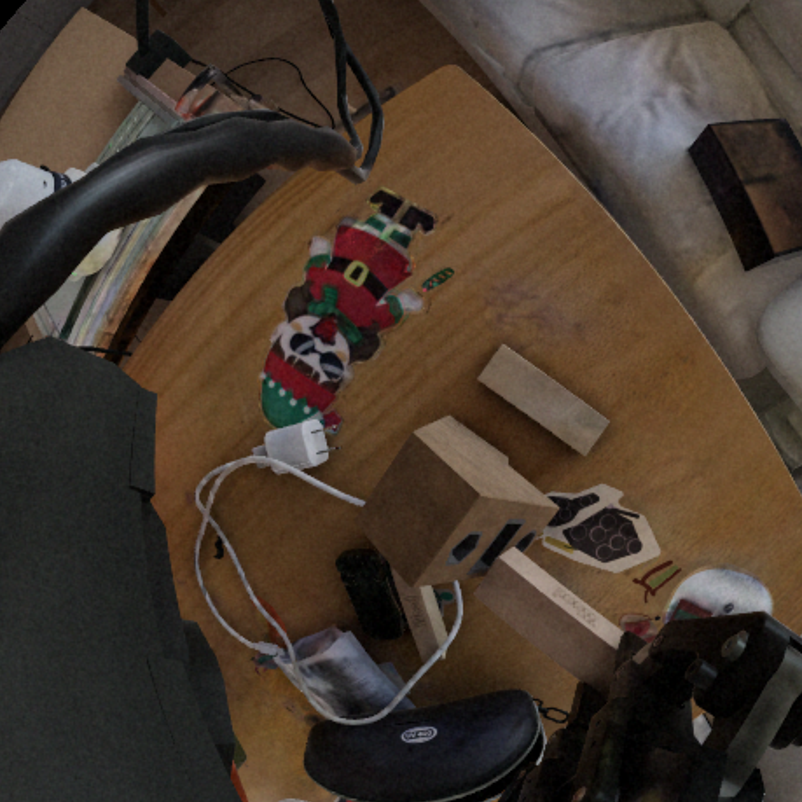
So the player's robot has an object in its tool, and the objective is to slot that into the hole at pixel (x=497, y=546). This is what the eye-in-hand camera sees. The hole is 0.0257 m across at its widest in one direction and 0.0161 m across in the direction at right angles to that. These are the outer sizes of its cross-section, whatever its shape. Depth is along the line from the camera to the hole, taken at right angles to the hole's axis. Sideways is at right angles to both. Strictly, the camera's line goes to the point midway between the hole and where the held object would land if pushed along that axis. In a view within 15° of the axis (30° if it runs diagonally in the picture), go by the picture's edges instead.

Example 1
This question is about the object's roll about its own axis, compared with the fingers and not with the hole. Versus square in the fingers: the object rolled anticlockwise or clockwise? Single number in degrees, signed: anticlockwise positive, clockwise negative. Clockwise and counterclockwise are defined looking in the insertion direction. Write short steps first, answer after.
Across its leading end, its midline runs from (480, 588) to (506, 550)
Square in the fingers, that would run from (478, 590) to (508, 549)
So it's rolled about 12° anticlockwise
=> 12

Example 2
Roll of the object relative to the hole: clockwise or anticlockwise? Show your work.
Across its leading end, its midline runs from (480, 588) to (506, 550)
Matched to the hole, that would run from (477, 590) to (509, 549)
So it's rolled about 15° anticlockwise
=> Anticlockwise

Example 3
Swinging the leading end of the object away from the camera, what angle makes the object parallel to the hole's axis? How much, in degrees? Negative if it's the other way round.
7

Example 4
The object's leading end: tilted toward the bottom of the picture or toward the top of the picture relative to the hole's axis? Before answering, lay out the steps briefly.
Leading end at (493, 570)
50 mm back along its center line: (582, 642)
If it were straight, that would be at (578, 647)
The difference has a component of 6.9 px toward the top of the picture
At about 2.39 px/mm, that's 6.9 / 2.39 = 2.9 mm
Its tail end leans asin(2.9 / 50) = 3° that way, so its leading end points toward the bottom of the picture
=> Down

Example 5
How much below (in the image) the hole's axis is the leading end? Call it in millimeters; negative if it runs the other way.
8.7
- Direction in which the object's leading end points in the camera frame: [-0.76, -0.56, 0.33]
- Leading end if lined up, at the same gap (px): (504, 553)
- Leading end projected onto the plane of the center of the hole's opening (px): (486, 563)
